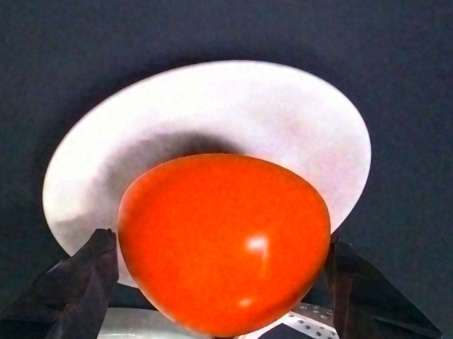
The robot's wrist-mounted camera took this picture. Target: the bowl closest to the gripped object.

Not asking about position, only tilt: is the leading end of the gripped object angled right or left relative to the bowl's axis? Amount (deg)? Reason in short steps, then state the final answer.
Leading end at [223, 225]
20 mm back along its center line: [219, 295]
If it were straight, that would be at [239, 293]
The difference has a component of 19.4 px left
At about 4.14 px/mm, that's 19.4 / 4.14 = 4.7 mm
Its rear end leans asin(4.7 / 20) = 14° that way, so its leading end points right
Answer: 14 degrees right

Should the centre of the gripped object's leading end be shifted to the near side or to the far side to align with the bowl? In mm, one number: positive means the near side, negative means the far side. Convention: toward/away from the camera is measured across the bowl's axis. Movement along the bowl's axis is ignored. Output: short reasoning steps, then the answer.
Leading end at [223, 225], bowl at [216, 203]
Gap along the axis ≈ 11.1 mm
Pushed straight in, it lands at [215, 195]
Its miss has a component of 8.4 px to the near side
Scale that way ≈ 2.09 px/mm
Offset = 8.4 / 2.09 = 4.0 mm
Answer: -4.0

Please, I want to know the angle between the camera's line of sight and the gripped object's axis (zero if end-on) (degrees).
55

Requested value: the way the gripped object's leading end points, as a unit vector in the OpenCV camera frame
[0.06, -0.65, 0.75]

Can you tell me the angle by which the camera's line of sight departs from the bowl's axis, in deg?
52

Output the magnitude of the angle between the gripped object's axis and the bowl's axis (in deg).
14
